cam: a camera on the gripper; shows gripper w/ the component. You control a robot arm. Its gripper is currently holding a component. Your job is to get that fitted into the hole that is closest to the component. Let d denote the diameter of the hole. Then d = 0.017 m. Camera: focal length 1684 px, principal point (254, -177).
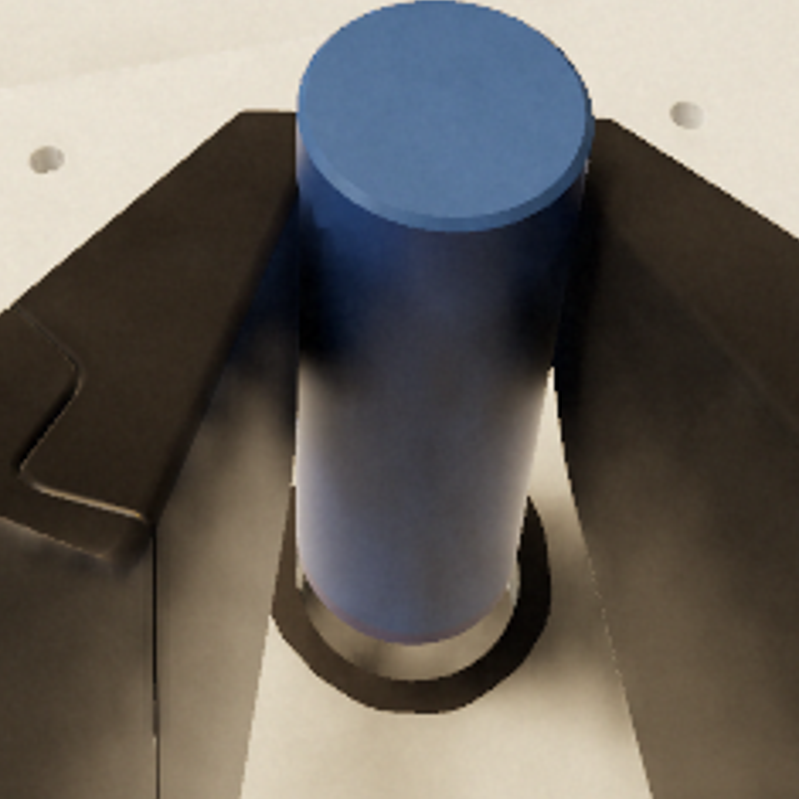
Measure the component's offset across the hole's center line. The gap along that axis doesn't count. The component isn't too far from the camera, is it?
No, it isn't.
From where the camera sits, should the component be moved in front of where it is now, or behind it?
behind
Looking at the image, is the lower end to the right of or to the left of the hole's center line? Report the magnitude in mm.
left, 0.2 mm
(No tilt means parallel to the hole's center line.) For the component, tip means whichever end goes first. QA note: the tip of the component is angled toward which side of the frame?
Left
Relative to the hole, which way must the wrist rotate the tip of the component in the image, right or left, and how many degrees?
Right, 2 degrees
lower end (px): (405, 535)
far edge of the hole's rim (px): (410, 459)
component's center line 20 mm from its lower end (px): (419, 389)
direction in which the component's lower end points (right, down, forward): [0.02, 0.76, 0.66]
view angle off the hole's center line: 25°
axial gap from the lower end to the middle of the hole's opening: 7.9 mm
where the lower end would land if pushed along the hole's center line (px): (404, 585)
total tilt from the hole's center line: 2°
